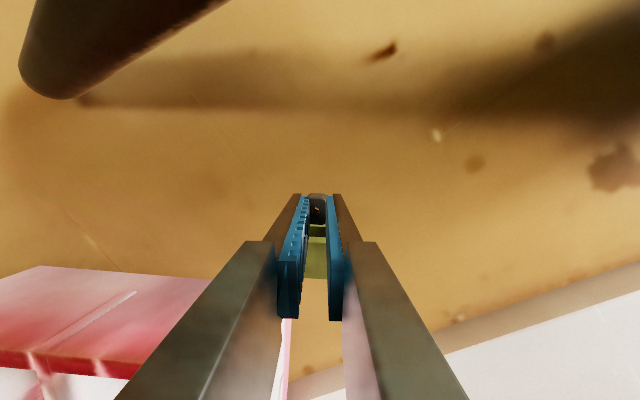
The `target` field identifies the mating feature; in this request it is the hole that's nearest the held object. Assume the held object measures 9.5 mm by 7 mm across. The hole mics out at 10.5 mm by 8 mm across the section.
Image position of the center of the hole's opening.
(316, 231)
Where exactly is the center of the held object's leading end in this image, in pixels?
(316, 221)
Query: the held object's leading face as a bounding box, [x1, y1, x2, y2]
[305, 217, 327, 225]
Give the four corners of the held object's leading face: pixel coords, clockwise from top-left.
(308, 217), (327, 219), (325, 225), (305, 224)
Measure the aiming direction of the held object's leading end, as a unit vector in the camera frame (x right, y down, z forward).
[0.00, 0.94, 0.33]
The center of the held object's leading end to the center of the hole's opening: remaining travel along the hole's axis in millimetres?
11.8 mm
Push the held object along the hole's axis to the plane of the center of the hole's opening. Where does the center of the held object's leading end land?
(316, 240)
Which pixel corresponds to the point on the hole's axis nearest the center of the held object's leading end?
(316, 212)
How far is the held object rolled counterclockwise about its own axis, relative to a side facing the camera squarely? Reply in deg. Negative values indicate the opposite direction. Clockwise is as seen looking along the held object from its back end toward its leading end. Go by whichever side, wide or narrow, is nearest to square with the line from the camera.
-9.9
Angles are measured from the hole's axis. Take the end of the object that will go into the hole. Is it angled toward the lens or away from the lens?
Toward the lens
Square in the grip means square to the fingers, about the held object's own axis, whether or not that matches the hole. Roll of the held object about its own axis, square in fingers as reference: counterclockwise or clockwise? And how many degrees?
8.2° clockwise
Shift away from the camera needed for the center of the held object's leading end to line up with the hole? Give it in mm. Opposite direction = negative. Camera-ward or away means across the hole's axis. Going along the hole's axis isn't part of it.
6.6
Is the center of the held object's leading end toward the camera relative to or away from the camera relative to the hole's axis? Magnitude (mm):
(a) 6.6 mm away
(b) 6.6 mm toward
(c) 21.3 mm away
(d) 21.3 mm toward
b
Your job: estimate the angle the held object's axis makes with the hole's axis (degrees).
13.0
